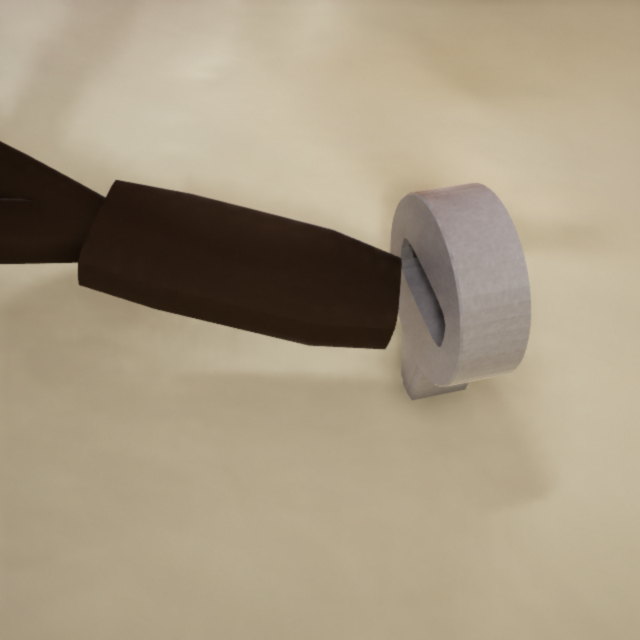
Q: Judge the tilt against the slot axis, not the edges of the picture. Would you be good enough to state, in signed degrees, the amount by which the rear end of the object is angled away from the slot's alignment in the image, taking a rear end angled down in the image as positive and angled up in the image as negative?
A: -22°
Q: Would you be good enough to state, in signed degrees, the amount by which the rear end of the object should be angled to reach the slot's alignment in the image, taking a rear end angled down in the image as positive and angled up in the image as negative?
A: +22°
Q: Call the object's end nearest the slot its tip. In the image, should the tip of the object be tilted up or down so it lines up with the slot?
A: up
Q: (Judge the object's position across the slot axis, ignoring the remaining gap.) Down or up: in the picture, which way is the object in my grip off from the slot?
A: down
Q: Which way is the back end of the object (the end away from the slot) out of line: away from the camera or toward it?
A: Away from the camera
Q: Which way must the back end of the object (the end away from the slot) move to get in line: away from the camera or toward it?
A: Toward it
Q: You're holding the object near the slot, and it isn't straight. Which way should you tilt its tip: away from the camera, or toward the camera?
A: away
